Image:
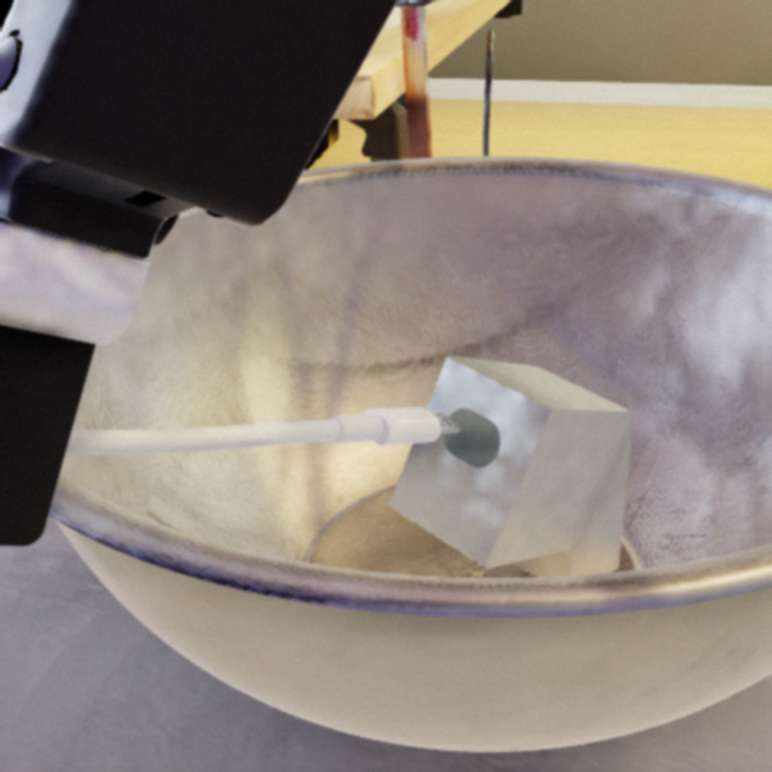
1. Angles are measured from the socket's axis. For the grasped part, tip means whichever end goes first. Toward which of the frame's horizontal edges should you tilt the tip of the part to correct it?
Toward the bottom edge
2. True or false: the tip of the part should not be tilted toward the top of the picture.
True
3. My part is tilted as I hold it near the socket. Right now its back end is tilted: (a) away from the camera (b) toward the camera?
a
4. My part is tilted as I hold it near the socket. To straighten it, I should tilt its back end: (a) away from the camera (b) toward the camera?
b
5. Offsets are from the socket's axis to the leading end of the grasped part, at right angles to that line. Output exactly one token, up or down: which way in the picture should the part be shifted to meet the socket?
down
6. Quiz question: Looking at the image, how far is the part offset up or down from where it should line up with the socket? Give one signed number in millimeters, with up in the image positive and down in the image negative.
+3 mm
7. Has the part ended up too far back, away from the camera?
Yes
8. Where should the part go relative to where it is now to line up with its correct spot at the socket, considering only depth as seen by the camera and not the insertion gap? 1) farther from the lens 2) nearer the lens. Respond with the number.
2
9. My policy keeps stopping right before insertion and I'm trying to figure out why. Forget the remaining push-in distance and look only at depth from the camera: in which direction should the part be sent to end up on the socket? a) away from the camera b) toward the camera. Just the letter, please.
b
